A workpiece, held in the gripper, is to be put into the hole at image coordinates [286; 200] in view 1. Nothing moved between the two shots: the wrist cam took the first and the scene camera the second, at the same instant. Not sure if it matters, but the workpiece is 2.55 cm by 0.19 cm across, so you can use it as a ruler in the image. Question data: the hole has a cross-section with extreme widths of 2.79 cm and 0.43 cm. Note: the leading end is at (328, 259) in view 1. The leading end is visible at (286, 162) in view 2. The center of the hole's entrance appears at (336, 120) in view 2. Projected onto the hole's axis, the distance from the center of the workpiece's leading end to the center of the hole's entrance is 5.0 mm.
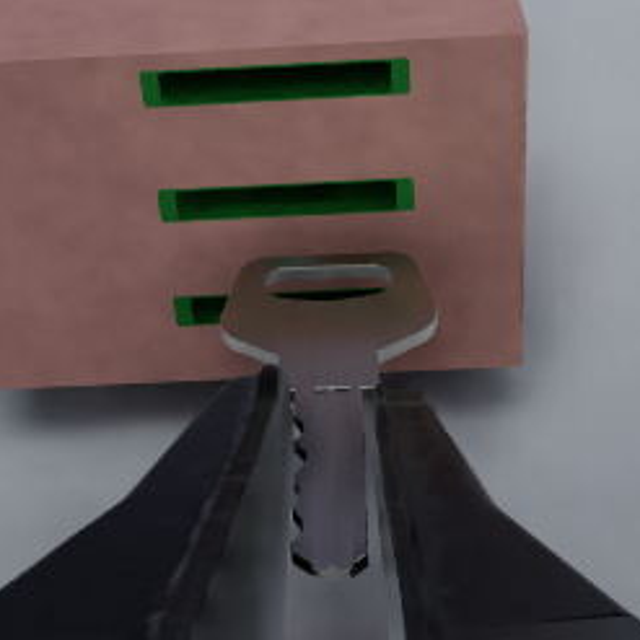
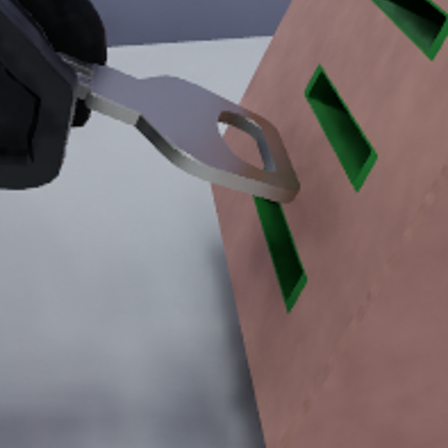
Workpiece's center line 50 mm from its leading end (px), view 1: (328, 572)
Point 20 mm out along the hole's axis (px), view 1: (280, 296)
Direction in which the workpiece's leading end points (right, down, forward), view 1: [0.00, -0.50, 0.86]
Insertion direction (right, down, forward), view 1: [0.01, -0.51, 0.86]
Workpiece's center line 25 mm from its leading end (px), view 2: (92, 83)
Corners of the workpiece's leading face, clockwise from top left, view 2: (276, 122), (305, 195), (297, 209), (269, 135)
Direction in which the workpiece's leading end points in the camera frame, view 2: [0.89, 0.37, 0.28]
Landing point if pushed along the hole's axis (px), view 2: (322, 177)
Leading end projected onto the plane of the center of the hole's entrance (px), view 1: (328, 237)

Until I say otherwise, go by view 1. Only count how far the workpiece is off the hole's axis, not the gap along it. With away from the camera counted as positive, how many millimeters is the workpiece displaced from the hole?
5 mm

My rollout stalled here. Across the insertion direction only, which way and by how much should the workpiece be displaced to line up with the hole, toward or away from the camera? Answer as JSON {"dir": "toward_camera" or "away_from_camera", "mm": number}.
{"dir": "toward_camera", "mm": 5}

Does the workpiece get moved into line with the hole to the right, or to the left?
left

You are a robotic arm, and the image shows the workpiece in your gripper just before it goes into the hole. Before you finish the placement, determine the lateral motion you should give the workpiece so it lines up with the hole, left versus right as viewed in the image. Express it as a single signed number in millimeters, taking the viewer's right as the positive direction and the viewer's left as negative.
-6 mm

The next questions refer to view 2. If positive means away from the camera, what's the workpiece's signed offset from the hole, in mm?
-3 mm

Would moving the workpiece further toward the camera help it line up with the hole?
No
